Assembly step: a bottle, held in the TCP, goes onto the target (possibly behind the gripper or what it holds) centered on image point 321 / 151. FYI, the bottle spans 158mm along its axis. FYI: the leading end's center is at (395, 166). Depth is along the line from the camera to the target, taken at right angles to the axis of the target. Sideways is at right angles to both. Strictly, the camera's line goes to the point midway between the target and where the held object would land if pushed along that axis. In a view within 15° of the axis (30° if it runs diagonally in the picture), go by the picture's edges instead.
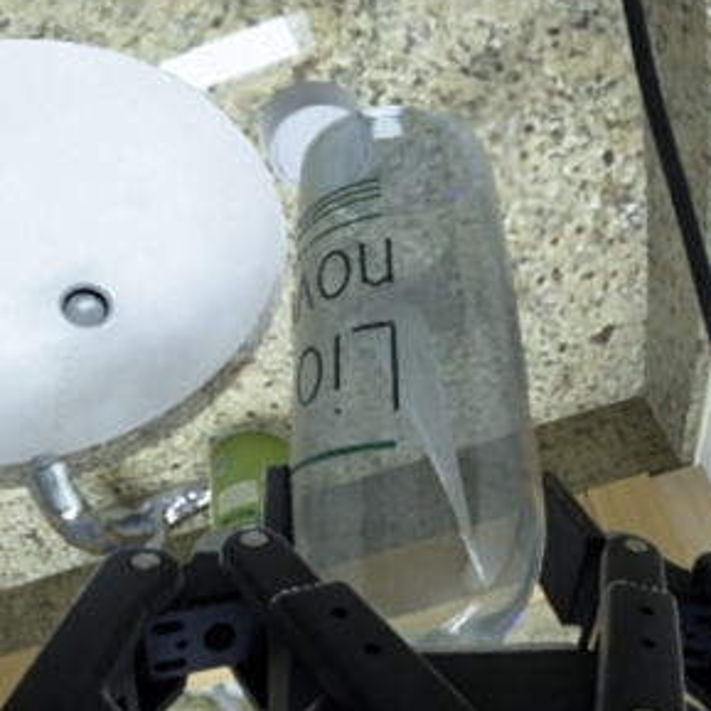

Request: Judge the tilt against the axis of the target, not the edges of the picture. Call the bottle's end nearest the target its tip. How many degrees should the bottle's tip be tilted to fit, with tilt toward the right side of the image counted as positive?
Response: -16°

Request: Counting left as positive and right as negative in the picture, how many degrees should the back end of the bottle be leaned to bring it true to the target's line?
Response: -16°

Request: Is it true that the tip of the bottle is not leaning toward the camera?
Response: No

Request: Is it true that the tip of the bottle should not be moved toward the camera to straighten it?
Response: Yes
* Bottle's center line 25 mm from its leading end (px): (401, 234)
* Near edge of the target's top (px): (299, 108)
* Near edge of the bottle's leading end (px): (359, 106)
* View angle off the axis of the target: 25 degrees
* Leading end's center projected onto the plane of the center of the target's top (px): (379, 139)
